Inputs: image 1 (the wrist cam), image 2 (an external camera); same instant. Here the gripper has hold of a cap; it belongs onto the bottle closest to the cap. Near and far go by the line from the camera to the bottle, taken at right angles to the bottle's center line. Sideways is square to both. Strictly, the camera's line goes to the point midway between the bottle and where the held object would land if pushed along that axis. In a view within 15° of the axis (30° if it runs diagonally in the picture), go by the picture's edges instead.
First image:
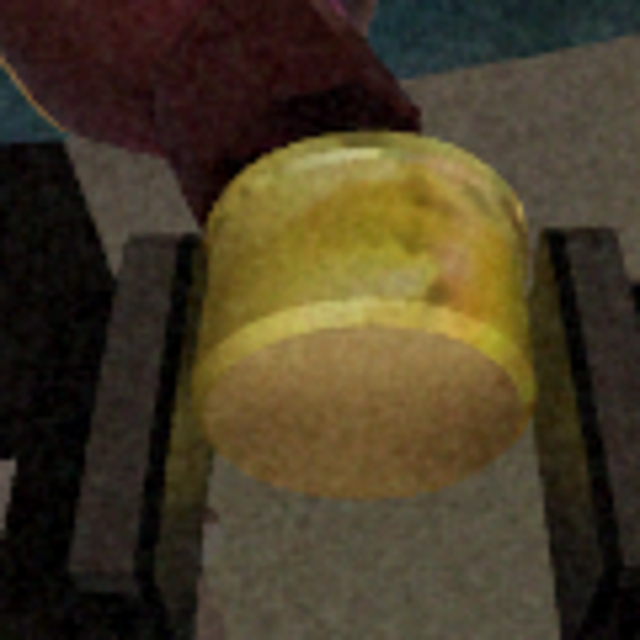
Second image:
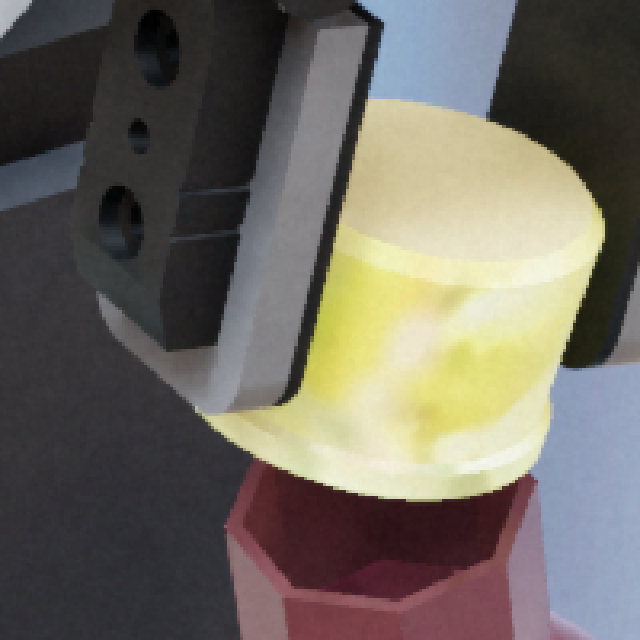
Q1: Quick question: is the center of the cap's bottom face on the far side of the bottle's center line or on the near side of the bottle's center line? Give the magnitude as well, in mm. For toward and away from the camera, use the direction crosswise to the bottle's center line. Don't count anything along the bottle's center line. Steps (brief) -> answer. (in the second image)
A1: The second image: leading end at (357, 400), bottle at (379, 502)
The first image: leading end at (366, 247), bottle at (313, 174)
Let g be the gap along the axis, d the offset away from the second image's camera, and s the offset to the right in the second image
s ≈ -0.9 mm
In the second image it looks 9.0 mm out along the axis: 0.72 g + 0.69 d = 9.0
In the first image it looks 0.6 mm across the axis (right is positive): -0.77 d - 0.64 s = 0.6
Solving: g = 12.5 mm, d = 0.0 mm
Answer: 0.0 mm

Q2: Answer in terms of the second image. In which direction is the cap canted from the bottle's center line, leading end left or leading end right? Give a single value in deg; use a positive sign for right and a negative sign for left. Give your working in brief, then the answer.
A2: Leading end at (357, 400)
20 mm back along its center line: (417, 204)
If it were straight, that would be at (337, 228)
The difference has a component of 82.3 px right
At about 11.77 px/mm, that's 82.3 / 11.77 = 7.0 mm
Its rear end leans asin(7.0 / 20) = 20° that way, so its leading end points left
Answer: -20

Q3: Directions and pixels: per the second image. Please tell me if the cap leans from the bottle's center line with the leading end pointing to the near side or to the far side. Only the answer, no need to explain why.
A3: near side
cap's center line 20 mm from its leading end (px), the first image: (368, 399)
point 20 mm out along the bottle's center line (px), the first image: (390, 295)
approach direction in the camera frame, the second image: [0.08, 0.73, 0.68]
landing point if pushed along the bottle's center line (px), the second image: (370, 504)
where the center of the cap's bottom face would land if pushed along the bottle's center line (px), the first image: (320, 175)

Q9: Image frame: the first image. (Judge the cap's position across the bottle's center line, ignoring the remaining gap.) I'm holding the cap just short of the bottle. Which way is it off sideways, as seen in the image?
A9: Right.

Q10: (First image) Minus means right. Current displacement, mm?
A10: -0.6 mm
